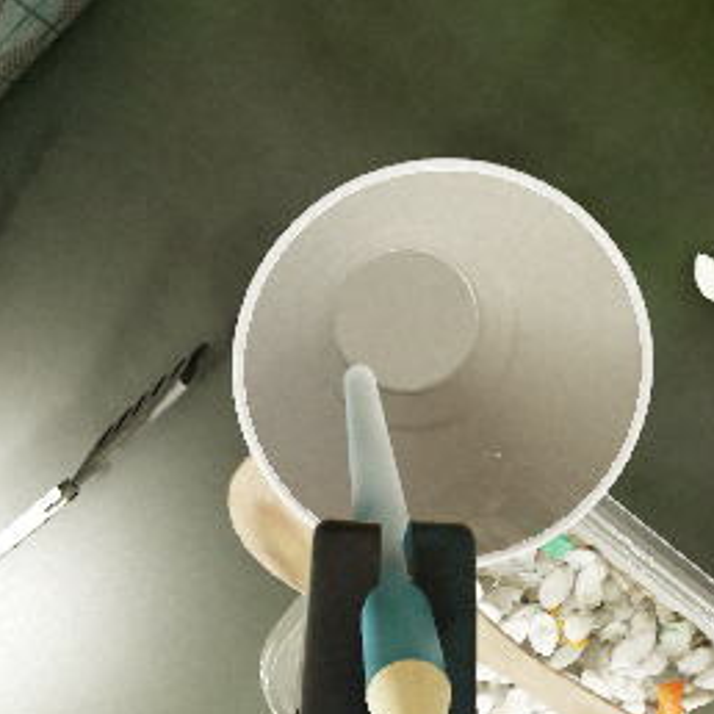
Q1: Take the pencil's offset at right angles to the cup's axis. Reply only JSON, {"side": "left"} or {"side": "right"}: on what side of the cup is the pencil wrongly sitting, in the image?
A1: {"side": "left"}

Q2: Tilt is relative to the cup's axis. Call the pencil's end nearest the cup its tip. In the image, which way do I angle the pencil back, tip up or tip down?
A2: Tip down

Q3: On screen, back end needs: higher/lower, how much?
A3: Higher, 3°

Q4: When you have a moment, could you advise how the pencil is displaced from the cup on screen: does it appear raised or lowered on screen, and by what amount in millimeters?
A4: Lowered, 1.4 mm
